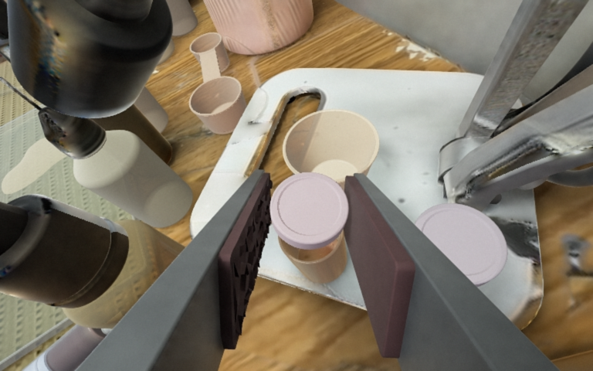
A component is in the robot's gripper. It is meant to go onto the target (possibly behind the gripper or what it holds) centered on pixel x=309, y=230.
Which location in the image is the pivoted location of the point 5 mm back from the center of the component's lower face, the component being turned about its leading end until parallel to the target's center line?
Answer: (305, 205)

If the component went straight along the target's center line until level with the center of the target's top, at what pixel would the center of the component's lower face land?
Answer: (311, 219)

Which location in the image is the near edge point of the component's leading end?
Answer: (322, 248)

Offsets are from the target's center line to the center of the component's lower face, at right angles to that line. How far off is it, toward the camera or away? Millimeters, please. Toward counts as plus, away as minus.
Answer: -3.6 mm

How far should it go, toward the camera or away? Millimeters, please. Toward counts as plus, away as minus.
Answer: +3.6 mm

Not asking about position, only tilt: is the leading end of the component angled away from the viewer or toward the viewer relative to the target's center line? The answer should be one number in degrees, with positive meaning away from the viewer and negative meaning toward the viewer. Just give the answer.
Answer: 5.5

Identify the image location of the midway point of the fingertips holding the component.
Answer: (307, 199)

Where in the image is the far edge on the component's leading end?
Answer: (296, 181)

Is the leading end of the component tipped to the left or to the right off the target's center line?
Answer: left

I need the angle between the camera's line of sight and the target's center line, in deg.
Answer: 22.8

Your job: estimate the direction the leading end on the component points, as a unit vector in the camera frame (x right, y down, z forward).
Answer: [0.00, 0.48, 0.88]

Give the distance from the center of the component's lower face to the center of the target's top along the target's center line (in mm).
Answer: 5.1

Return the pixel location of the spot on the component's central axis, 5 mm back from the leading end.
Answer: (309, 205)

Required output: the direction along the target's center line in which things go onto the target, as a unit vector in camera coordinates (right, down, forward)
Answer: [0.20, 0.50, 0.84]

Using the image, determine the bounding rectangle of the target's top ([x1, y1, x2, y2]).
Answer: [277, 201, 343, 263]

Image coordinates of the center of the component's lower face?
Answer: (308, 212)

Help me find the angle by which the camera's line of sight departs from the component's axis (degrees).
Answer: 23.2

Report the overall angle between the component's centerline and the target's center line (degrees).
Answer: 11.3
